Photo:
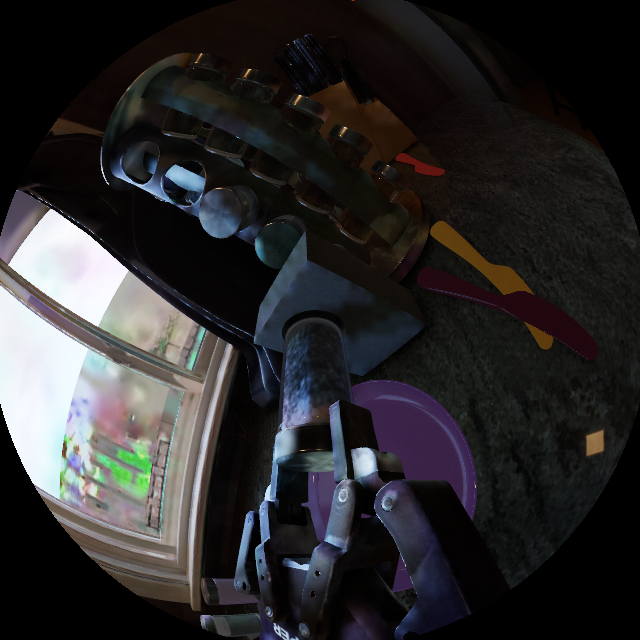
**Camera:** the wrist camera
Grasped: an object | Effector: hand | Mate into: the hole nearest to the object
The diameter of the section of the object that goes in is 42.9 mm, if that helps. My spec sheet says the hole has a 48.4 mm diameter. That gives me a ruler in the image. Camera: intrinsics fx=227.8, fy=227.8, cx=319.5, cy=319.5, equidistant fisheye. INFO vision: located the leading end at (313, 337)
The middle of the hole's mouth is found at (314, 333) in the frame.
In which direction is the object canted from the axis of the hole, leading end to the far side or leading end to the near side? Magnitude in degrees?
6.0° to the far side

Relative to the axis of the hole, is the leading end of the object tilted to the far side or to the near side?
Far side

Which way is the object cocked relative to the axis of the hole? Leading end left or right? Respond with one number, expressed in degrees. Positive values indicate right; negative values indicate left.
+0.9

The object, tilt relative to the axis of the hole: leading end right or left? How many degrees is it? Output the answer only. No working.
0.9° right
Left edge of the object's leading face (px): (285, 339)
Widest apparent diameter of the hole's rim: 64 px
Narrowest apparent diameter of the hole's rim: 42 px
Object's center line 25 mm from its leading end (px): (314, 363)
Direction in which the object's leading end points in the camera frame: [-0.05, -0.63, 0.77]
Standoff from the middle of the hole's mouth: 4.3 mm
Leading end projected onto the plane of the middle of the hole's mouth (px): (313, 333)
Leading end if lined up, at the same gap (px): (314, 337)
